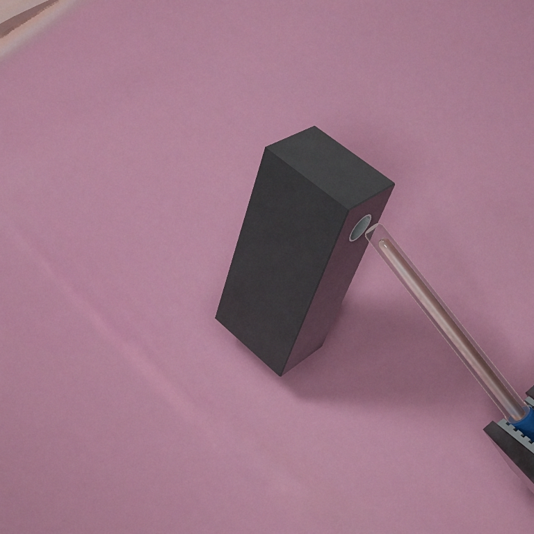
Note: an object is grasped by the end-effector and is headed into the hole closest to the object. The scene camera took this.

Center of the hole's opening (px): (360, 228)
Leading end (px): (371, 228)
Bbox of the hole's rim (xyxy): [350, 216, 369, 239]
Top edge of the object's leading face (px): (380, 221)
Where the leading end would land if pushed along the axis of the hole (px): (359, 218)
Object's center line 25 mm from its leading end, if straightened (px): (432, 274)
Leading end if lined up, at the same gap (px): (372, 237)

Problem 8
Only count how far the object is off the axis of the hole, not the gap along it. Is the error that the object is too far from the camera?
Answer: No

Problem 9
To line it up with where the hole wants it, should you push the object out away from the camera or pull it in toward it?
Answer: Push out

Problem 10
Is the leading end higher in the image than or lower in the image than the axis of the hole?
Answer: Higher

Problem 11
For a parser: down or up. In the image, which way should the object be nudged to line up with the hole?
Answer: down

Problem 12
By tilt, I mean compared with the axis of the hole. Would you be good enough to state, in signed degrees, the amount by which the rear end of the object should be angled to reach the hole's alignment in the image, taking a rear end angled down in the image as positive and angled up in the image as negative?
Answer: -14.1°

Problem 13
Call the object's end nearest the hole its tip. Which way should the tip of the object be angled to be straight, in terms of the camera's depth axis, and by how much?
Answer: Away from the camera, 29.8°

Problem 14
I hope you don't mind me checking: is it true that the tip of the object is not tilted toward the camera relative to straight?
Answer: No
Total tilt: 32.7 degrees
